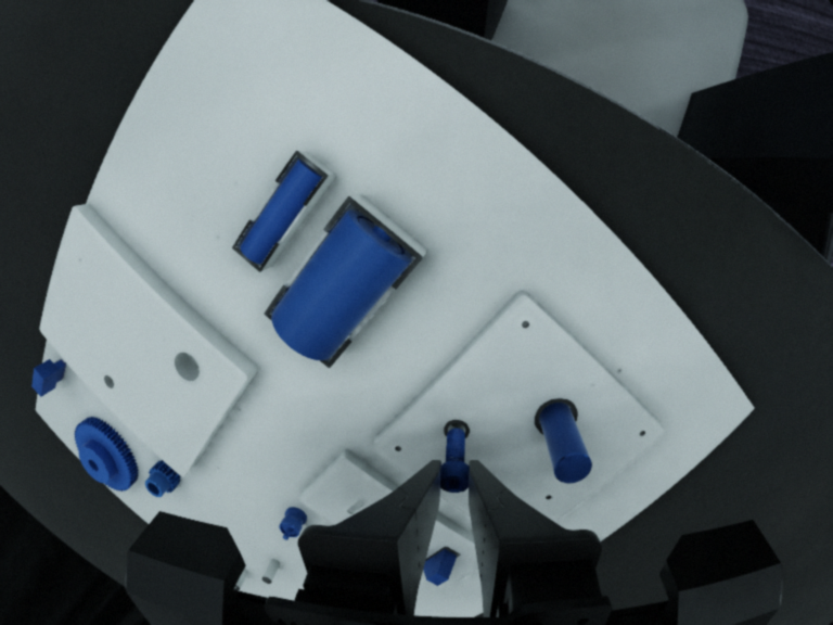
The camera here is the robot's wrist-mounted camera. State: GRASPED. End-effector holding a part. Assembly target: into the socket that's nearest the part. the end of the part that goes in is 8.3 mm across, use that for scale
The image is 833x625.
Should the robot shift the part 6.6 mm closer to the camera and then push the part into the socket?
Not yet. That move goes the wrong way. Tilt the part's tail end 14.6° closer to the camera, pivoting on its leading end. Move the part 6.6 mm farther from the camera. Then push it straight in.

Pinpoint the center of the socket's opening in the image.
(456, 430)

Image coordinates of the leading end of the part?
(456, 434)

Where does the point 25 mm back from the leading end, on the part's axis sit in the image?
(454, 478)

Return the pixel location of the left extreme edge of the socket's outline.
(447, 430)

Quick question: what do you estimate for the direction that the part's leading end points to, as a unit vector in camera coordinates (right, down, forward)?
[0.08, -0.53, 0.84]

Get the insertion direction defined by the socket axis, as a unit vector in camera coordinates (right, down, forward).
[0.11, -0.30, 0.95]

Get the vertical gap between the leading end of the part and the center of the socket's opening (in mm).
12.7 mm

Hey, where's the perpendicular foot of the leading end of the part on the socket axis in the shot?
(455, 445)

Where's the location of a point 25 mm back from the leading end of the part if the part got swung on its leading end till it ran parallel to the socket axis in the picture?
(454, 467)

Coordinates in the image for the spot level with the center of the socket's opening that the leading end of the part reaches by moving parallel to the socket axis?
(456, 419)

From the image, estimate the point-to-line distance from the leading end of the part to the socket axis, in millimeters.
6.6 mm
